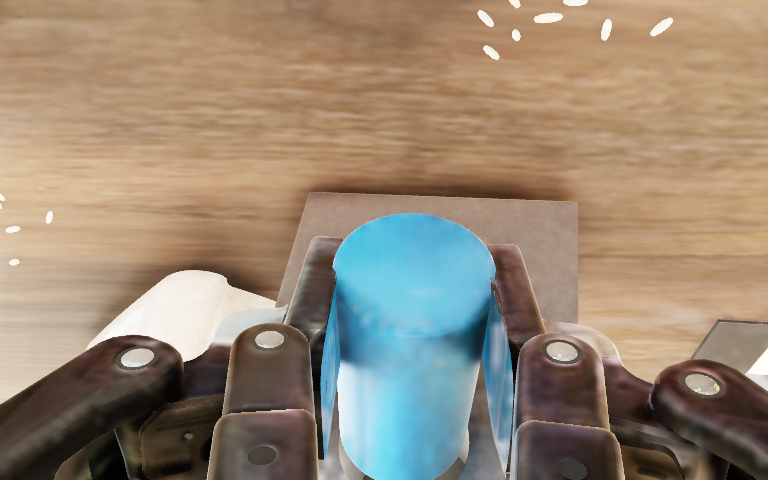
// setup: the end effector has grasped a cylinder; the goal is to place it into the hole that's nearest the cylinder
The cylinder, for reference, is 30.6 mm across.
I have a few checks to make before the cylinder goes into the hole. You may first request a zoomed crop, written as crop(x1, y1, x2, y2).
crop(250, 150, 580, 480)
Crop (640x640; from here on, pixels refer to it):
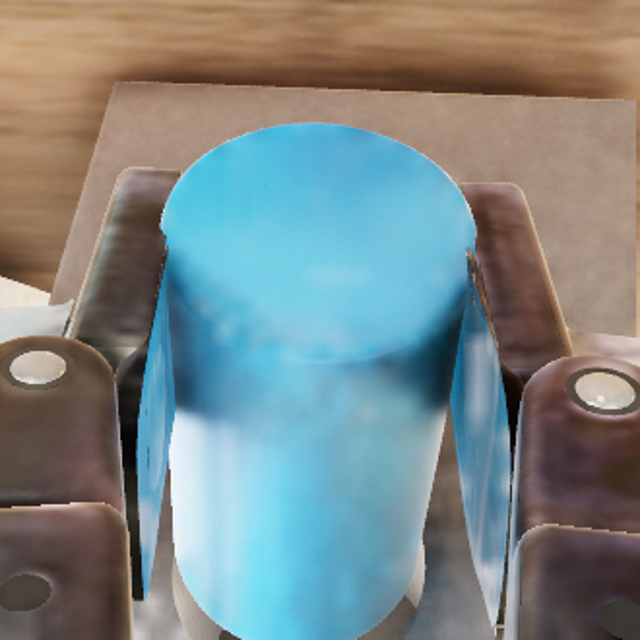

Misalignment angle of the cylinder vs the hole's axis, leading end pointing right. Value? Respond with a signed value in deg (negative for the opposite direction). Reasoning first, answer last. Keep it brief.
Leading end at (296, 538)
50 mm back along its center line: (317, 288)
If it were straight, that would be at (244, 322)
The difference has a component of 79.4 px right
At about 10.08 px/mm, that's 79.4 / 10.08 = 7.9 mm
Its rear end leans asin(7.9 / 50) = 9° that way, so its leading end points left
=> -9

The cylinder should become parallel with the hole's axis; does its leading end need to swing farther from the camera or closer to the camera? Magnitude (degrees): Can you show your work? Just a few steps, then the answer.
Leading end at (296, 538)
50 mm back along its center line: (317, 288)
If it were straight, that would be at (244, 322)
The difference has a component of 19.1 px farther from the camera
At about 8.38 px/mm, that's 19.1 / 8.38 = 2.3 mm
Its rear end leans asin(2.3 / 50) = 3° that way, so its leading end points closer to the camera
=> 3° farther

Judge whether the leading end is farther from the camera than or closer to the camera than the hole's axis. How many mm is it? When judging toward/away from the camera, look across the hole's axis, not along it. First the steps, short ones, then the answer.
Leading end at (296, 538), hole at (297, 564)
Gap along the axis ≈ 3.6 mm
Pushed straight in, it lands at (299, 550)
Its miss has a component of 12.9 px farther from the camera
Scale that way ≈ 7.41 px/mm
Offset = 12.9 / 7.41 = 1.7 mm
=> 1.7 mm farther
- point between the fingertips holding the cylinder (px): (314, 260)
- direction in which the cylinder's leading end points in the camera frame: [-0.02, 0.69, 0.73]
